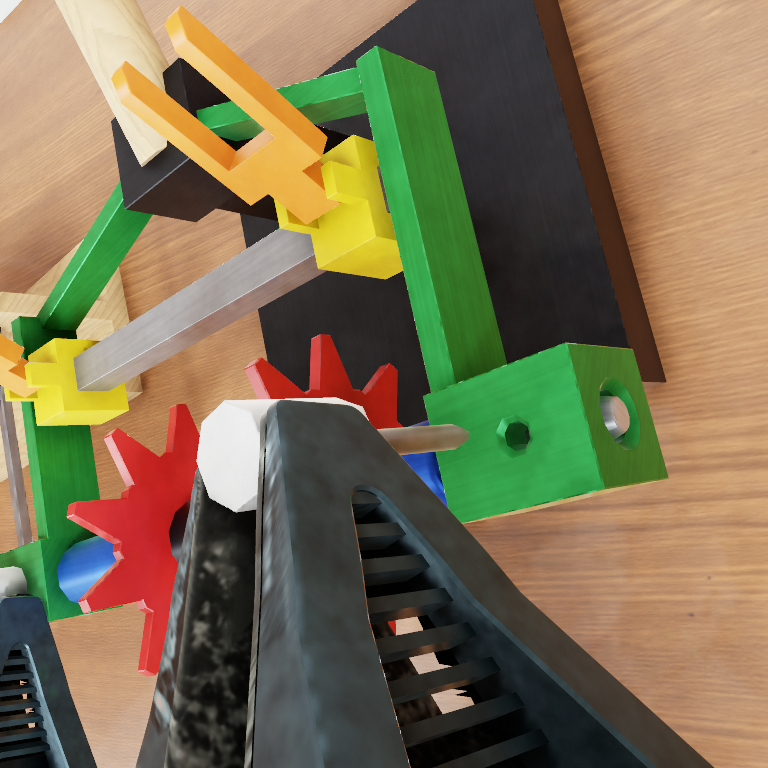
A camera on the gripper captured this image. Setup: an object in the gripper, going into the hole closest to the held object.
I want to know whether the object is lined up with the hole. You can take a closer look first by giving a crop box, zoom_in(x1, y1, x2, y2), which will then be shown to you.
zoom_in(380, 360, 580, 560)
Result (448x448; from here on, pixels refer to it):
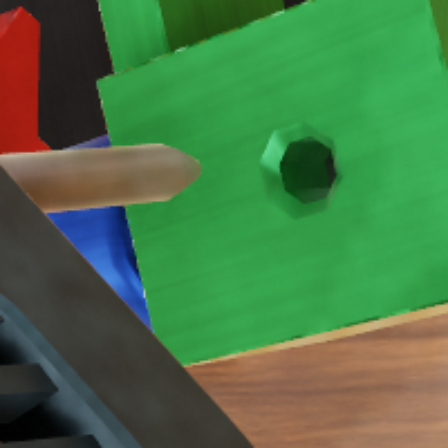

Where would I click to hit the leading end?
[194, 169]

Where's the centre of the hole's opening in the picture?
[300, 170]

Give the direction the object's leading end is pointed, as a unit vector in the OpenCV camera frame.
[0.67, -0.01, 0.75]

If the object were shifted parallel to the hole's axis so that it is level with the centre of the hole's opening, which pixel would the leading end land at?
[300, 163]

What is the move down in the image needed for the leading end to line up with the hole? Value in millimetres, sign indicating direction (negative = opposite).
0.6

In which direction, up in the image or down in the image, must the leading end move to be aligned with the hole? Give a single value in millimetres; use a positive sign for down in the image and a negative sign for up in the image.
0.6
